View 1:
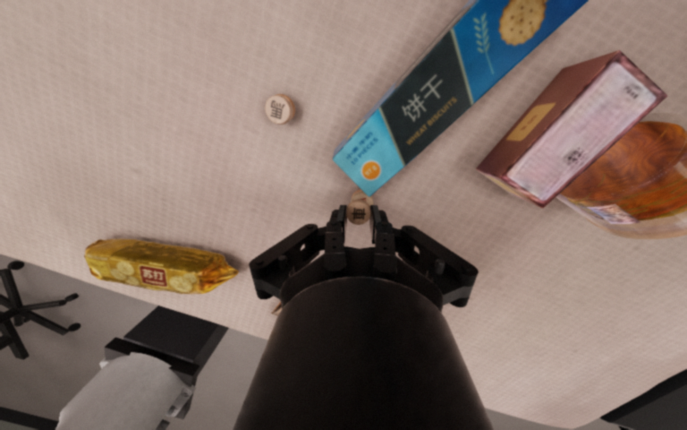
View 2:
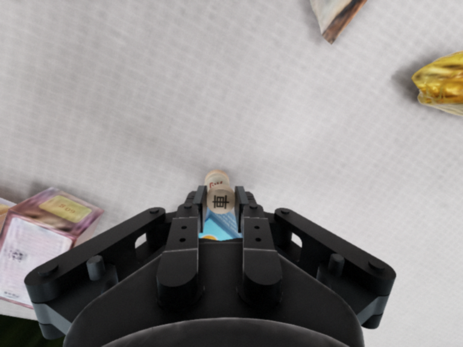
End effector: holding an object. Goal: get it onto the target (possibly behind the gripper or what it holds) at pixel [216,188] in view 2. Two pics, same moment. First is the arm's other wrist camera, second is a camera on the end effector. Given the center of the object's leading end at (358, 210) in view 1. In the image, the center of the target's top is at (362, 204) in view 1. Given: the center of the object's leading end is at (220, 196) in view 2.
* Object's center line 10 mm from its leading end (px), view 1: (358, 213)
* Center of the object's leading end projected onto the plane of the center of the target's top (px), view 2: (220, 188)
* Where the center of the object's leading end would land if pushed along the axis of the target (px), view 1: (358, 204)
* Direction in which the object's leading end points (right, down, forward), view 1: [0.06, -0.37, 0.93]
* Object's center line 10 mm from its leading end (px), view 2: (220, 201)
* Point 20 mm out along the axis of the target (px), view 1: (362, 211)
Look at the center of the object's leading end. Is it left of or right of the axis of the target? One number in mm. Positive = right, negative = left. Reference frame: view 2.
3.8
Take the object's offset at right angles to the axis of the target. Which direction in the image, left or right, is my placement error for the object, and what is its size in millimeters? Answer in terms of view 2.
Right, 3.8 mm
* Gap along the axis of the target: 16.6 mm
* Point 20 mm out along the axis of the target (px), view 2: (216, 197)
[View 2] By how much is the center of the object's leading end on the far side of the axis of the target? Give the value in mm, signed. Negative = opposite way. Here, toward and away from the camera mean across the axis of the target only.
0.3
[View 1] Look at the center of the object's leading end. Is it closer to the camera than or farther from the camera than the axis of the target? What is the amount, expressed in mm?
Closer, 0.3 mm
